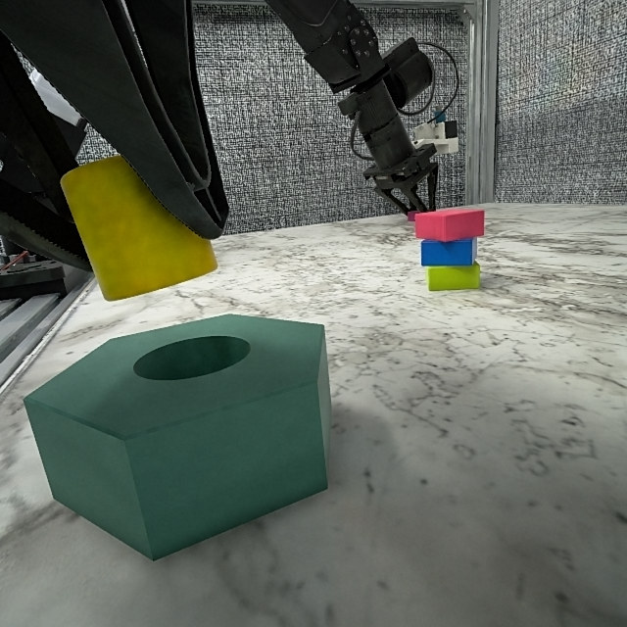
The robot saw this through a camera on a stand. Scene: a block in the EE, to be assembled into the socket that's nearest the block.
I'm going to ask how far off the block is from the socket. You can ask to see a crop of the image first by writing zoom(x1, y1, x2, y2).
zoom(30, 100, 330, 400)
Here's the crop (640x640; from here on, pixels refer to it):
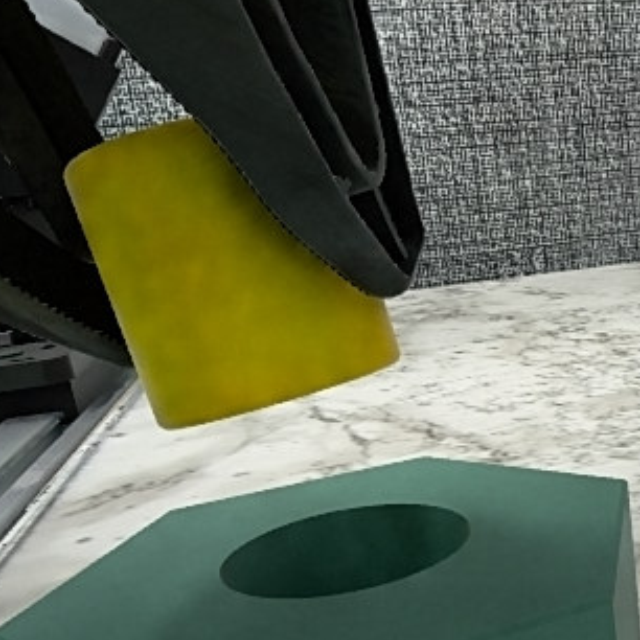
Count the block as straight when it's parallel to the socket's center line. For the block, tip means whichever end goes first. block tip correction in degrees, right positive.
-8
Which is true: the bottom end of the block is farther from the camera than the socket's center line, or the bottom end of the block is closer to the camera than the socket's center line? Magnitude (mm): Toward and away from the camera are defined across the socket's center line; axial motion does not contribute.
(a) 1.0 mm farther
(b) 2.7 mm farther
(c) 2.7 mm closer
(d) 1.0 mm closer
b
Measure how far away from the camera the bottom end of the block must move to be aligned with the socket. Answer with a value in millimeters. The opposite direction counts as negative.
-2.7
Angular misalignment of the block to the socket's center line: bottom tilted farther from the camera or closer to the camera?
closer
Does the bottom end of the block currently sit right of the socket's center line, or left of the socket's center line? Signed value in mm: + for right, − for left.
-4.1
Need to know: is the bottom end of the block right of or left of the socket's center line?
left
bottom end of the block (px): (286, 394)
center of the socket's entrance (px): (348, 545)
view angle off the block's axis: 87°
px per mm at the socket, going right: 8.1
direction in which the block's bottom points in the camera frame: [0.26, 0.94, 0.21]
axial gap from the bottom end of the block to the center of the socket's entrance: 20.1 mm
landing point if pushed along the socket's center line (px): (315, 545)
